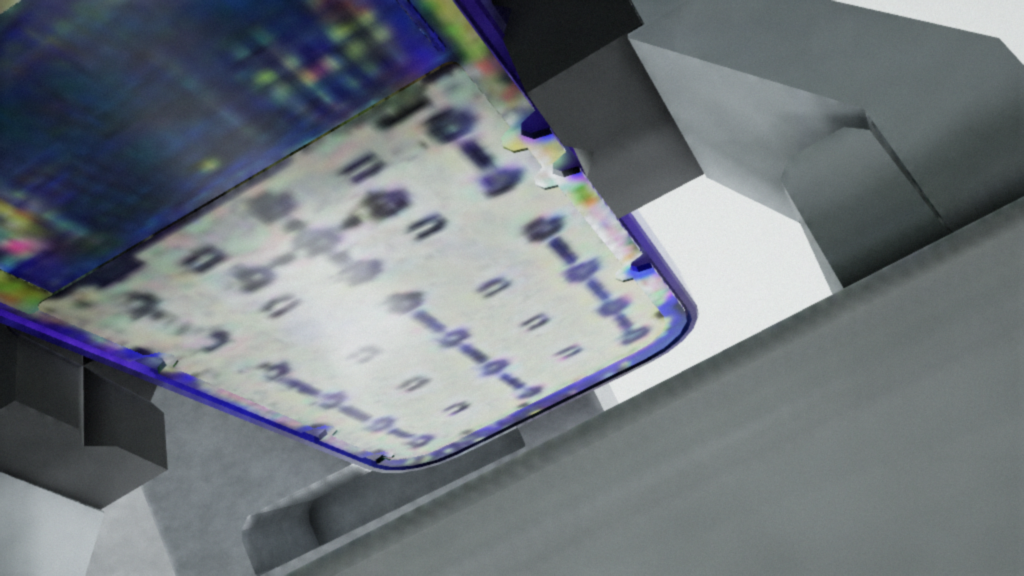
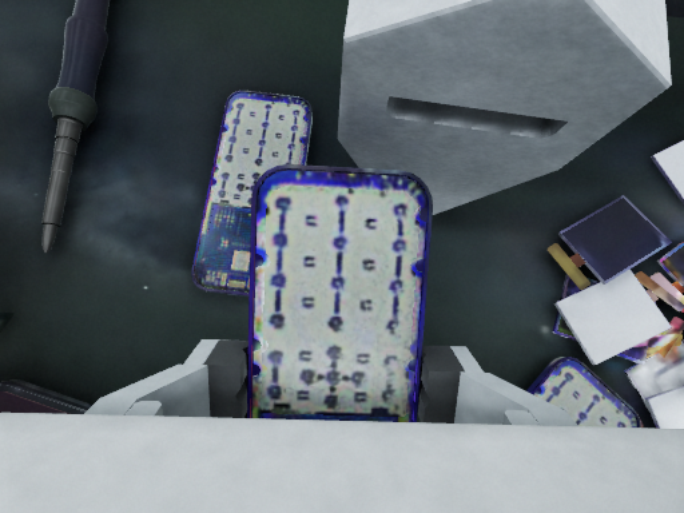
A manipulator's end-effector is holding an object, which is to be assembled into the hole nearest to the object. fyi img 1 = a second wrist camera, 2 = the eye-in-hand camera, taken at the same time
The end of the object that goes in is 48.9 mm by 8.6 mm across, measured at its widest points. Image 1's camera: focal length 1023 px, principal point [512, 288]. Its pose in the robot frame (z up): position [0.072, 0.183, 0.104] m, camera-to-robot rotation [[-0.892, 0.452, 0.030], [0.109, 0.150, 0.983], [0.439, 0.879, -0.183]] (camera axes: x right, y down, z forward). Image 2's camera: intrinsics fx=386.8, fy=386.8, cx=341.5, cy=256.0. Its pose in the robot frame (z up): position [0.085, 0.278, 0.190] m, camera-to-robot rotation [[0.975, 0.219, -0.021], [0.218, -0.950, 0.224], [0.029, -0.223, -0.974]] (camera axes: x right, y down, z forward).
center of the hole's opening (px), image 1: [376, 485]
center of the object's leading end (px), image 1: [545, 386]
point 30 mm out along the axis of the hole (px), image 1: [304, 503]
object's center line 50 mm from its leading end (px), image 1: [352, 243]
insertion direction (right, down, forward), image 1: [0.19, 0.11, 0.98]
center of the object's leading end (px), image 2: [343, 168]
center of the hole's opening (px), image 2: [472, 118]
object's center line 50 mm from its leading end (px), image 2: [335, 344]
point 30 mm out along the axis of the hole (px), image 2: [467, 217]
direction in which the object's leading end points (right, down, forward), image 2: [0.05, -0.99, -0.12]
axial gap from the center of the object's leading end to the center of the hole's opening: 20.4 mm
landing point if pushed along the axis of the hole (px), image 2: [352, 103]
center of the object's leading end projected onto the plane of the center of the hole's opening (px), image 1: [566, 388]
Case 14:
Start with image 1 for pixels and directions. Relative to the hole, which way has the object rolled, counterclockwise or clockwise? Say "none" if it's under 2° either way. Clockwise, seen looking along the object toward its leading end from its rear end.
none
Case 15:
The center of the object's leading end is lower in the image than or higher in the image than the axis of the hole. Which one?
higher
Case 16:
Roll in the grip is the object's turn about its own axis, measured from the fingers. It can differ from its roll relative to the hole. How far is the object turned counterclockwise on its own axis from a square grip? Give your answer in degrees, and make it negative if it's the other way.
-1
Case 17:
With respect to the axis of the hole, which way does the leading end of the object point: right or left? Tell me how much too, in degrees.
right, 13°
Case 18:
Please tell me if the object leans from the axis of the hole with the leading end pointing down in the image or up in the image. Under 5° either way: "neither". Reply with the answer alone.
down
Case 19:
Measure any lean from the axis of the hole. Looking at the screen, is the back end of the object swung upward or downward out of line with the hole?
upward
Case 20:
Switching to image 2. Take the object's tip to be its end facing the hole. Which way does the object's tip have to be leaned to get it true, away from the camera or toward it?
Away
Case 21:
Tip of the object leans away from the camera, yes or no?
No
